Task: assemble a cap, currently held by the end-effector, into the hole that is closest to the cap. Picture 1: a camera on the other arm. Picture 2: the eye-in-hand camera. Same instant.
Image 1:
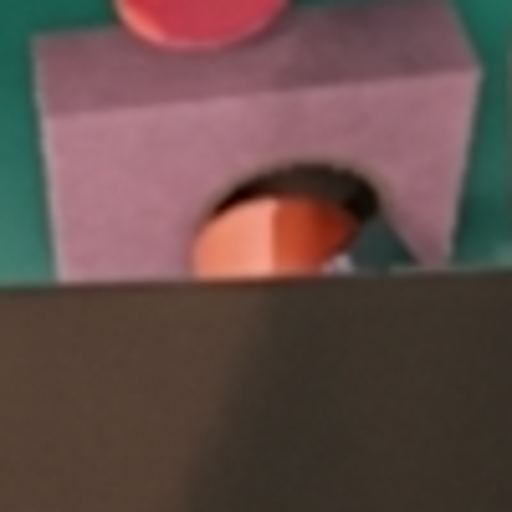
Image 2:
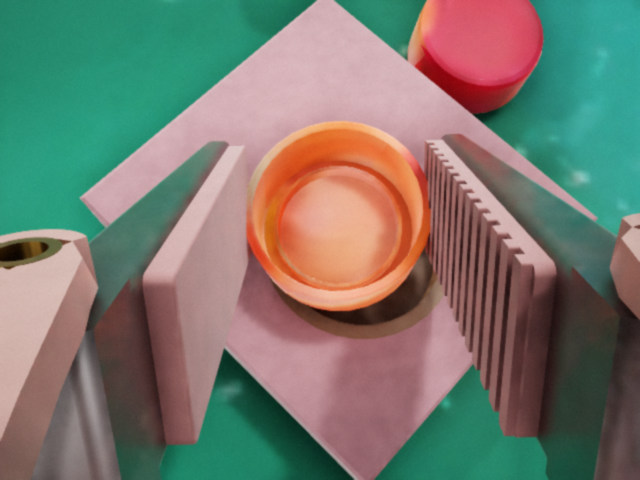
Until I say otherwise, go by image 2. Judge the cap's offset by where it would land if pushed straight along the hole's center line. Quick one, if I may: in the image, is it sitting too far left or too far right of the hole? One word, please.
left

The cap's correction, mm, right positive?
4.9 mm

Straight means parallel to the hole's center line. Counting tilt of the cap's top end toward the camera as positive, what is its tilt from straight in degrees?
2°

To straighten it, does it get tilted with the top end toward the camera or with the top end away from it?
Top away

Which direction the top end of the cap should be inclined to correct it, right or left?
It should be inclined to the right.
